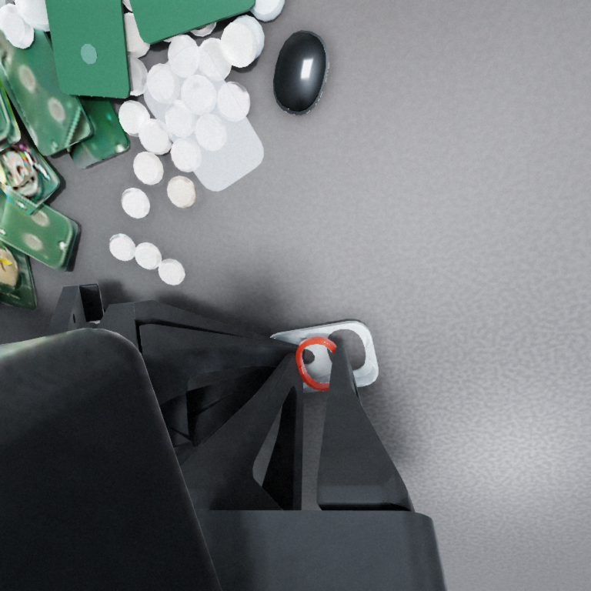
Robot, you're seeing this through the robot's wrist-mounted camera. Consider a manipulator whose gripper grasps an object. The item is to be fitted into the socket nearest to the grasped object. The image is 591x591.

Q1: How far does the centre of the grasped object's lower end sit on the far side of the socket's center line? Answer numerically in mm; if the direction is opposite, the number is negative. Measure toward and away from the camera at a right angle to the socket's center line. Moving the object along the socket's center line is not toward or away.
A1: -2.2
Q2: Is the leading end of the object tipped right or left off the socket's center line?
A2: right
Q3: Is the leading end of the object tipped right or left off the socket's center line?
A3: right
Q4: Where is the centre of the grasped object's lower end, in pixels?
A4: (320, 362)
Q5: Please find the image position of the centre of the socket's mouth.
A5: (320, 360)
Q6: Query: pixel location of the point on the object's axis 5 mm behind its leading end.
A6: (319, 368)
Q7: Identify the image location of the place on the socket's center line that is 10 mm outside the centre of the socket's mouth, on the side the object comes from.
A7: (319, 372)
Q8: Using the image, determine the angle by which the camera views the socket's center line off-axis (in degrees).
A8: 34.1
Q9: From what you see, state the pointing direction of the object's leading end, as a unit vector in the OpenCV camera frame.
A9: [0.21, -0.36, 0.91]
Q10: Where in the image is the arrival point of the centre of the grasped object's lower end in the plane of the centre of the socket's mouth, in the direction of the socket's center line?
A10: (321, 356)
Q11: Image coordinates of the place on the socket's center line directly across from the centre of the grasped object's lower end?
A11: (320, 365)
